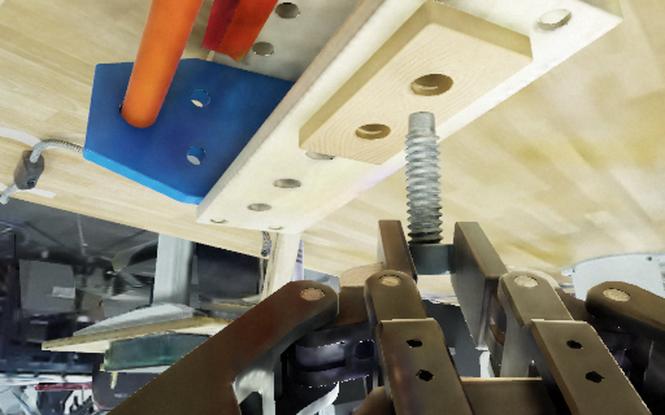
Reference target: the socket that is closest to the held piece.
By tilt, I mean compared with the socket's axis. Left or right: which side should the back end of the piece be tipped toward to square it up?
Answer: Right
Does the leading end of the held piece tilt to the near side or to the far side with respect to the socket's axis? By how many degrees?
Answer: Near side, 15°
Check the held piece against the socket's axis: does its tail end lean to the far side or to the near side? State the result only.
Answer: Far side
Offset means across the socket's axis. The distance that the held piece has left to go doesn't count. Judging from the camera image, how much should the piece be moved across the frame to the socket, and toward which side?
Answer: 4 mm toward the right
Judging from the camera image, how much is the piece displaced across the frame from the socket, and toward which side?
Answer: 4 mm toward the left
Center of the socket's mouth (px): (432, 85)
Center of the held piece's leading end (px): (421, 114)
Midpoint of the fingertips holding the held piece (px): (425, 249)
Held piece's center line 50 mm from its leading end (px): (426, 271)
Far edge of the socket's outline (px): (432, 96)
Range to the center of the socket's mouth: 18.5 cm
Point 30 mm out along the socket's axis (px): (439, 170)
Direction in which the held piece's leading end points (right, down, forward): [-0.02, -1.00, 0.08]
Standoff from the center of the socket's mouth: 10 mm
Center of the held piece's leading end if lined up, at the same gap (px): (434, 113)
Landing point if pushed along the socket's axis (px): (419, 86)
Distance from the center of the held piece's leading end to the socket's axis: 4 mm
